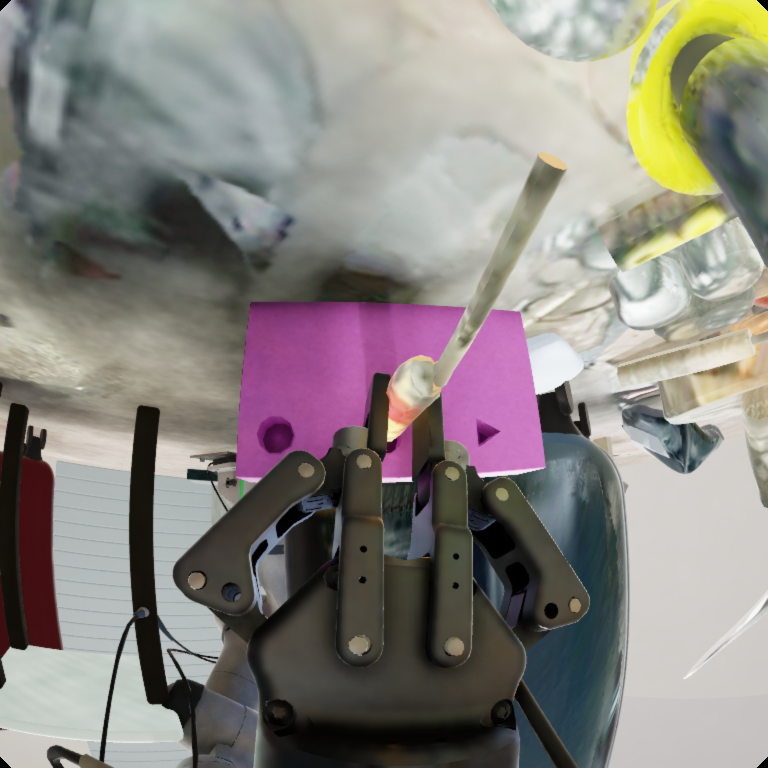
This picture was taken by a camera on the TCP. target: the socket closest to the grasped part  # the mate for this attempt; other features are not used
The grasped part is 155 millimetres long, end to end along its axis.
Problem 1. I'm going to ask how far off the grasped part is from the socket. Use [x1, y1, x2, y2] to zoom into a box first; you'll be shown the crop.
[340, 380, 440, 480]
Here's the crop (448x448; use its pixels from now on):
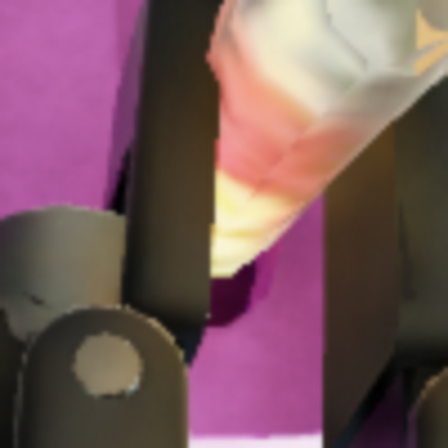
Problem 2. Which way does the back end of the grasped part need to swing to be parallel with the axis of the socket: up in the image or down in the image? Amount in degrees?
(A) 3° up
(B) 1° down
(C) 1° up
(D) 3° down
D
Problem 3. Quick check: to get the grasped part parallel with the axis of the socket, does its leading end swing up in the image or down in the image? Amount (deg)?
3° up
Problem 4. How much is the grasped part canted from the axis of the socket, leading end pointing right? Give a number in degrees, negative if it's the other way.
-2
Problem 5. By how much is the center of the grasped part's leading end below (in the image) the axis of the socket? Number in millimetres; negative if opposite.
-5
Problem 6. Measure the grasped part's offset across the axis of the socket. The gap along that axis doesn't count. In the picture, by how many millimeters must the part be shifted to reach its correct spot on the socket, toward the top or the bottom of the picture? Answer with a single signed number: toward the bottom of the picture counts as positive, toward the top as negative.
+5 mm
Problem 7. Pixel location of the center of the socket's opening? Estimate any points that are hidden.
(198, 244)
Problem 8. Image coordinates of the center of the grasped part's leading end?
(204, 202)
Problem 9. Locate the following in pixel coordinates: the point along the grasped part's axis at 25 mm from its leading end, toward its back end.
(245, 138)
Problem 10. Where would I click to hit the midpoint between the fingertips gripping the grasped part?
(277, 53)
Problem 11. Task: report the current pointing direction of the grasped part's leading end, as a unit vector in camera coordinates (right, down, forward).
[-0.16, 0.37, 0.91]
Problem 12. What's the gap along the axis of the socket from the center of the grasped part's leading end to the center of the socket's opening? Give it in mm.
Can't tell exactly when looking along the axis: roughly 0 to 15 mm. A side view would settle it.
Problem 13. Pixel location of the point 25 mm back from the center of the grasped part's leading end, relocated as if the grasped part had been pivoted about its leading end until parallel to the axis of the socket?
(236, 149)
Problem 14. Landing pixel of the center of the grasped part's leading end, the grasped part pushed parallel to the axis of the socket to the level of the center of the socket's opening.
(202, 206)
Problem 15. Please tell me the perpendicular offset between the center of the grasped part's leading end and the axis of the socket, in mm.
5
